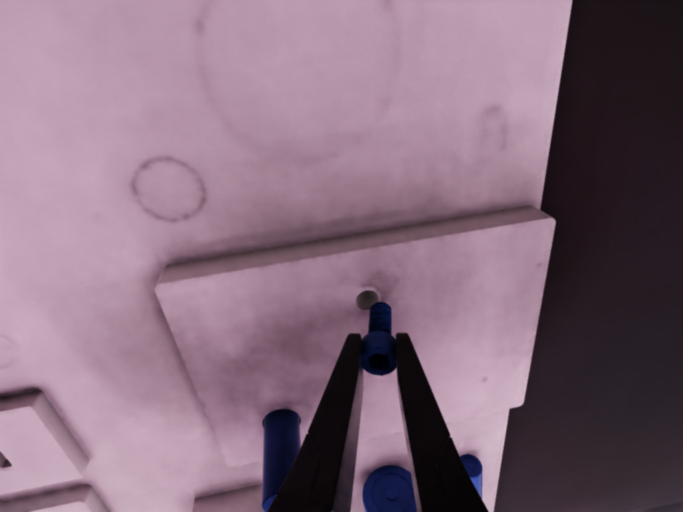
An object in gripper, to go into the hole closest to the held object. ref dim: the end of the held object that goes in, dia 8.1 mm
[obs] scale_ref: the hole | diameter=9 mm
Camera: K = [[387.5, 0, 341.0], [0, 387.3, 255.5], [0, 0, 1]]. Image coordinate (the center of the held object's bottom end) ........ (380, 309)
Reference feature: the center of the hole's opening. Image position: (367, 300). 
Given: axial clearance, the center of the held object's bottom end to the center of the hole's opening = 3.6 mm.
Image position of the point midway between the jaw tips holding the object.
(375, 338)

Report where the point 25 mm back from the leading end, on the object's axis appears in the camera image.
(378, 355)

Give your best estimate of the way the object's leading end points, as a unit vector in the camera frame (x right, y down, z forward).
[0.11, -0.48, 0.87]

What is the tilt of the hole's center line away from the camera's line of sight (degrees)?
37°

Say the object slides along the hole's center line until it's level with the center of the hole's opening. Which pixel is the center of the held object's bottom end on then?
(378, 304)

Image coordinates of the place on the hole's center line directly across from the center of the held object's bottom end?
(369, 305)

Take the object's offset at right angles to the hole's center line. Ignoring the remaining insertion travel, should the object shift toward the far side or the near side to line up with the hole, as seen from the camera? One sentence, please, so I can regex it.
It should shift toward the near side.

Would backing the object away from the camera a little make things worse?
Yes

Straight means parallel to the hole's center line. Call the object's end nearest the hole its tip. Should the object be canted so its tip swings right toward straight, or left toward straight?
Left

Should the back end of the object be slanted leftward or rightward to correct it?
It should be slanted rightward.

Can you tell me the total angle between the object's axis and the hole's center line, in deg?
15°
